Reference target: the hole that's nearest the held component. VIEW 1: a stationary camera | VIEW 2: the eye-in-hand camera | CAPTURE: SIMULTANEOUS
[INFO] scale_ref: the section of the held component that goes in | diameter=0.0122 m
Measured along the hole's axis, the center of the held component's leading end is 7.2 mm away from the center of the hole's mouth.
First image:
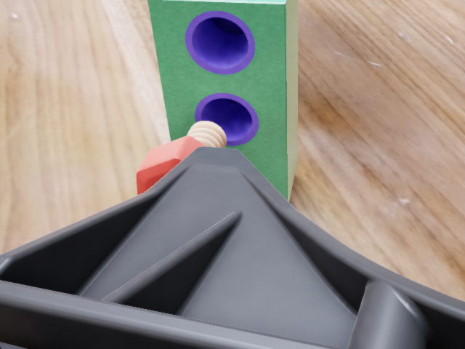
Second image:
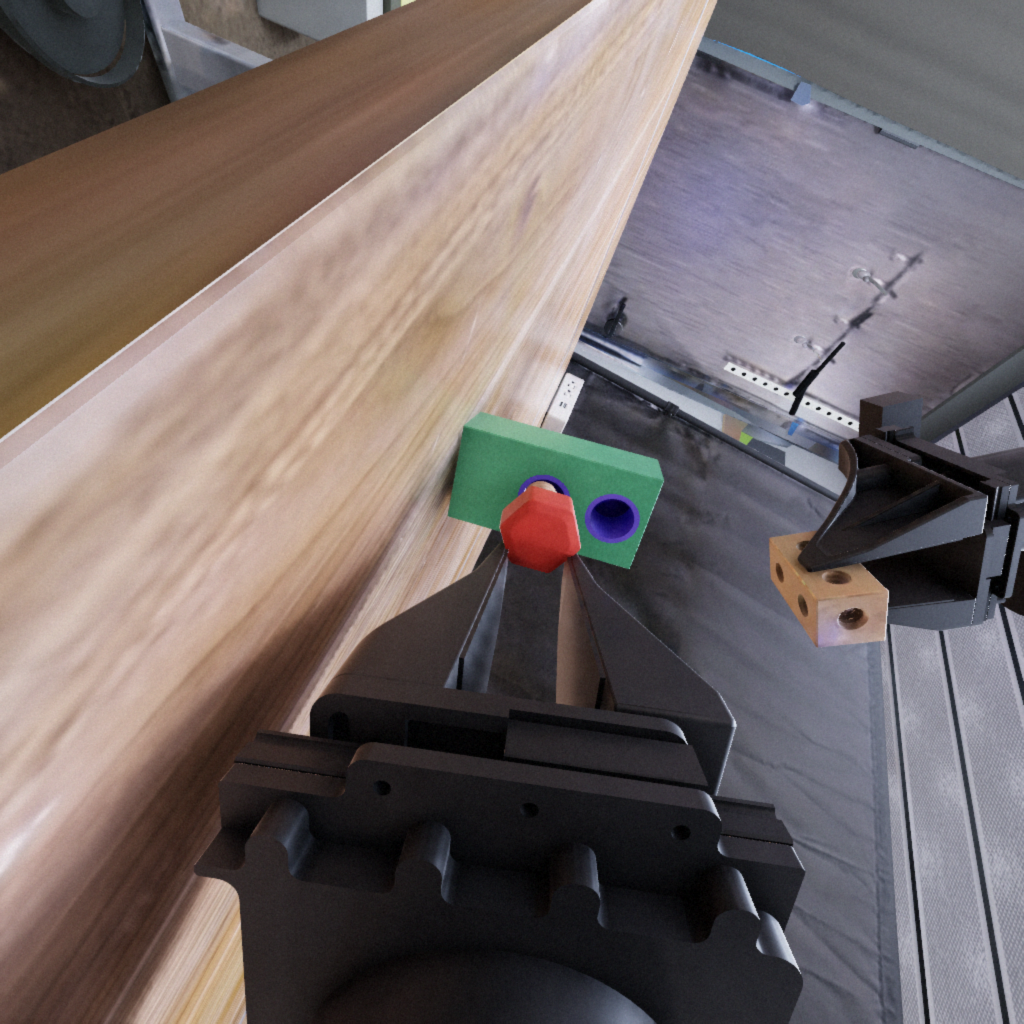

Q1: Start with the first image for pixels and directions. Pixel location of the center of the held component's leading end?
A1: (208, 136)

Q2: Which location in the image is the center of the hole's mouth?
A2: (226, 120)

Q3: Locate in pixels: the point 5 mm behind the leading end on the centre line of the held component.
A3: (204, 144)

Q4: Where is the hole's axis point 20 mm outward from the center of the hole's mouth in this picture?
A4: (212, 160)

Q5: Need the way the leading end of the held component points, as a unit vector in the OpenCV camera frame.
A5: [0.22, -0.55, 0.81]

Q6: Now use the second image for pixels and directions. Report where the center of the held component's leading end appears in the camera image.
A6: (540, 495)

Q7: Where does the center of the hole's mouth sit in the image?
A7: (543, 499)

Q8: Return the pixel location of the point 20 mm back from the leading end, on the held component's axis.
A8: (540, 518)

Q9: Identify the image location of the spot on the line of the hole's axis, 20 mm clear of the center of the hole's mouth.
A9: (536, 520)

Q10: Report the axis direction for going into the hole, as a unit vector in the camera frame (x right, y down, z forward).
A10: [0.19, -0.39, 0.90]

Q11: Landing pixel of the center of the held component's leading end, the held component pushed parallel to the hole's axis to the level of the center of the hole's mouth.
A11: (543, 488)

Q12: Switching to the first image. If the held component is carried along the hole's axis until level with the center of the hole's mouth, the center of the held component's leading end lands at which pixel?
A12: (213, 122)

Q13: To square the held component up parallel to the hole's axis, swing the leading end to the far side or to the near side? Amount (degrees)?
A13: 7° to the near side

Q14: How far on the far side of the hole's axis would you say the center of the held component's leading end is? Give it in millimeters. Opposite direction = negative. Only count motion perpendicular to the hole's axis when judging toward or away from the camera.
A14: 3

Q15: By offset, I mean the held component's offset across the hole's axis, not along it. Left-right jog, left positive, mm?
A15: -4 mm

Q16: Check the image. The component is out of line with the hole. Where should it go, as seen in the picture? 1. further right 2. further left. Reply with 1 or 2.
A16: 1

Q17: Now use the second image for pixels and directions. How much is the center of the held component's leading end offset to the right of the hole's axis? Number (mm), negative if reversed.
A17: -2

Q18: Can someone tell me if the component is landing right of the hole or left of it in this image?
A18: It's landing left of it.

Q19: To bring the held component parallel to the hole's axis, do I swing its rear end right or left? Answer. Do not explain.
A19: Left

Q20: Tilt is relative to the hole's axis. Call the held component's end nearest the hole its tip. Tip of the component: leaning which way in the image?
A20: Left
